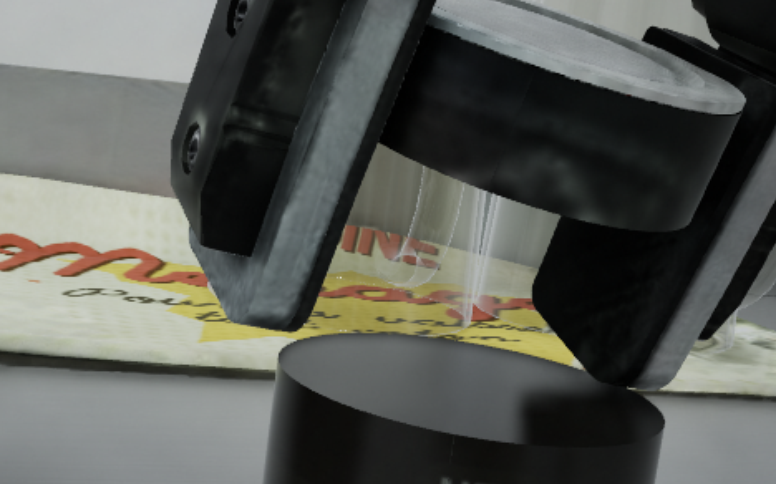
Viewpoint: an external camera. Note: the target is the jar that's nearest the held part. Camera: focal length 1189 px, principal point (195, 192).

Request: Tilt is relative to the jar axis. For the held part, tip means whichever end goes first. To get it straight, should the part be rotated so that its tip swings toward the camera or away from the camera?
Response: Toward the camera

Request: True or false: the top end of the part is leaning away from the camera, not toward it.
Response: False

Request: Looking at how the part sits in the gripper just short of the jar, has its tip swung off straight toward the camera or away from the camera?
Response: Its tip has swung 9.9° away from the camera.

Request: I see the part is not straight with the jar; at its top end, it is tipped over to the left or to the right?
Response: It is tipped to the right.

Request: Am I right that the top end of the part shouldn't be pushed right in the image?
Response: Yes

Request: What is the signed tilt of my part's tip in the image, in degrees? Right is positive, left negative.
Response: -13.0°
